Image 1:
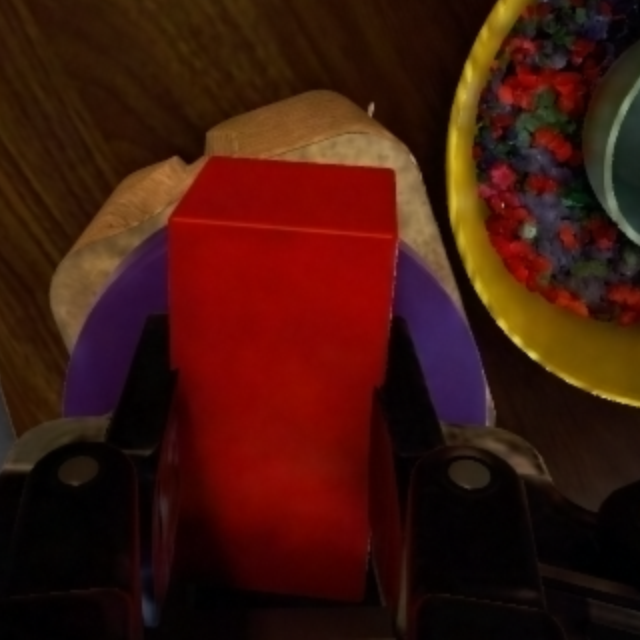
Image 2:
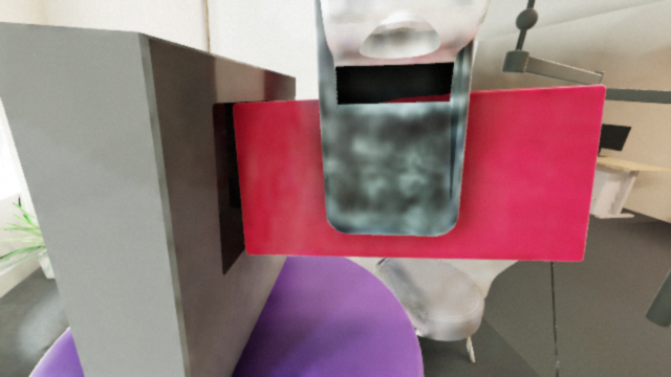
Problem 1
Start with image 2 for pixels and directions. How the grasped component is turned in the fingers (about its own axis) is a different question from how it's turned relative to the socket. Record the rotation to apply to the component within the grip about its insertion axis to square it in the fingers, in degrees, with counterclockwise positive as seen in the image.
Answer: +6°
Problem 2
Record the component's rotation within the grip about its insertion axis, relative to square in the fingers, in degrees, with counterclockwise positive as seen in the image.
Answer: -6°
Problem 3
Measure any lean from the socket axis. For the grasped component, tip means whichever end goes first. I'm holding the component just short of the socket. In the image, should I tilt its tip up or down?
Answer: Up
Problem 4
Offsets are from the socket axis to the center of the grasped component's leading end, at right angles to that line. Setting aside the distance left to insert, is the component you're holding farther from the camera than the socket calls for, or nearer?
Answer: Farther
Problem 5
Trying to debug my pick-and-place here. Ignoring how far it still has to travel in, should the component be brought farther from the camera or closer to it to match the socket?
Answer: Closer
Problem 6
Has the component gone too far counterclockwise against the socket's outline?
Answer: No
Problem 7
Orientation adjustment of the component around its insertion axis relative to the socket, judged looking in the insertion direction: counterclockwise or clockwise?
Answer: counterclockwise
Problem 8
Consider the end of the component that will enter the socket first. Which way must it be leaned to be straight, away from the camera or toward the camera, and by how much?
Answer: Toward the camera, 4°
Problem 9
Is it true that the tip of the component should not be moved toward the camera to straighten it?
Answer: No
